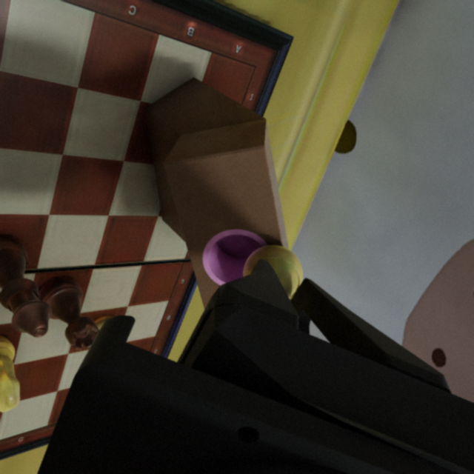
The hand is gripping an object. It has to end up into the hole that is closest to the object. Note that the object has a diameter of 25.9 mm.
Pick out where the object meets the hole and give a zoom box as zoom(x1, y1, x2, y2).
zoom(170, 140, 400, 370)
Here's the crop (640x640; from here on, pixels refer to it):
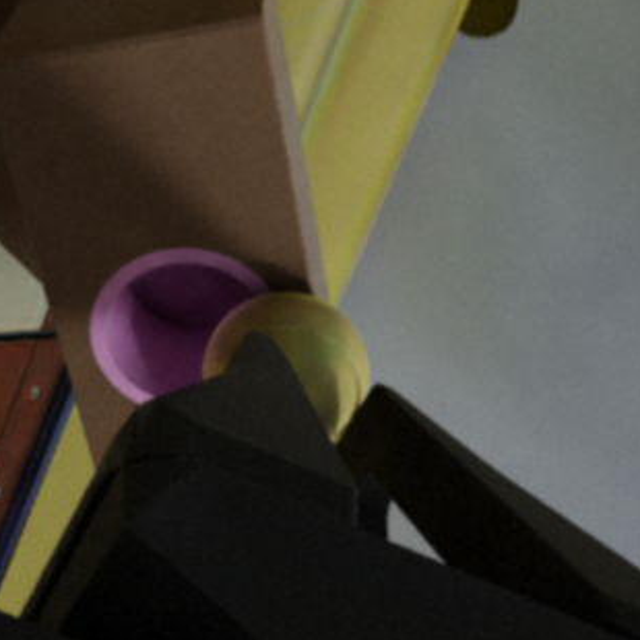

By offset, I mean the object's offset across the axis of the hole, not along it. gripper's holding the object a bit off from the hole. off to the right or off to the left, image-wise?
to the right

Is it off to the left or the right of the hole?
right

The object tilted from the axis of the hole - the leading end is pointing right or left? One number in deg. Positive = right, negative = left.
1
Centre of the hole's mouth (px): (187, 335)
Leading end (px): (286, 358)
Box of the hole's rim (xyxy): [105, 262, 269, 404]
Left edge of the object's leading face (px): (207, 352)
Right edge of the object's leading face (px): (365, 365)
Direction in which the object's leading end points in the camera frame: [0.09, -0.44, 0.89]
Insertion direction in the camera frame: [0.07, -0.46, 0.88]

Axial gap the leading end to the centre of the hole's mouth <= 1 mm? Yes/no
No
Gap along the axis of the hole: 3.4 mm
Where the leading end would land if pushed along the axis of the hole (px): (286, 348)
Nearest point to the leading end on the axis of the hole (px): (186, 346)
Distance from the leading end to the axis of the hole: 16.1 mm
